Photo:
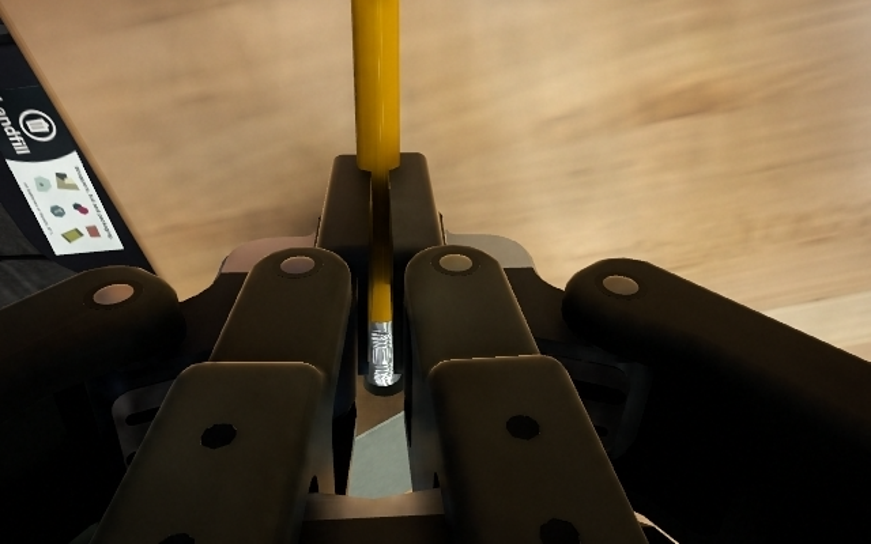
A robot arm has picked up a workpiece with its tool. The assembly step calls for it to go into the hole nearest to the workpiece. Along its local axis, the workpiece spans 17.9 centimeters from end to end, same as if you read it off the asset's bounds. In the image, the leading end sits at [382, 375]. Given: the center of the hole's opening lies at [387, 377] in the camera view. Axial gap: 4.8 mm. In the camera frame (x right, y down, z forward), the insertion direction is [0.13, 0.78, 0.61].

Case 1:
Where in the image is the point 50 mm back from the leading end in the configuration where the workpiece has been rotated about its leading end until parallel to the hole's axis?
[323, 158]
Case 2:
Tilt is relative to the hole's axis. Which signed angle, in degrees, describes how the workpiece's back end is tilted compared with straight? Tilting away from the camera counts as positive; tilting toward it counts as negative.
+6.4°
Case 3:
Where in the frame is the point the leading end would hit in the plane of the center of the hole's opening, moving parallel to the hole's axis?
[386, 391]
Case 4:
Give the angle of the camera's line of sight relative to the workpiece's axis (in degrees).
51.3°
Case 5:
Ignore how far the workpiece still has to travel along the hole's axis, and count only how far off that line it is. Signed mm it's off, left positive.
0.9 mm
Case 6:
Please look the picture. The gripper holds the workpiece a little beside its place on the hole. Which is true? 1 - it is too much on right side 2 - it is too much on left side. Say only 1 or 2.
2
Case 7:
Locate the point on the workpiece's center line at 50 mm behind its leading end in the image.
[377, 137]
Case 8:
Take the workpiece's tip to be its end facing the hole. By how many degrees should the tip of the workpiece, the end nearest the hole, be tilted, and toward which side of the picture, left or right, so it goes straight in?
10.9° to the right
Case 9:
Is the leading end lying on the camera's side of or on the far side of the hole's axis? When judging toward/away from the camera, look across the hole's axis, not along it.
camera's side
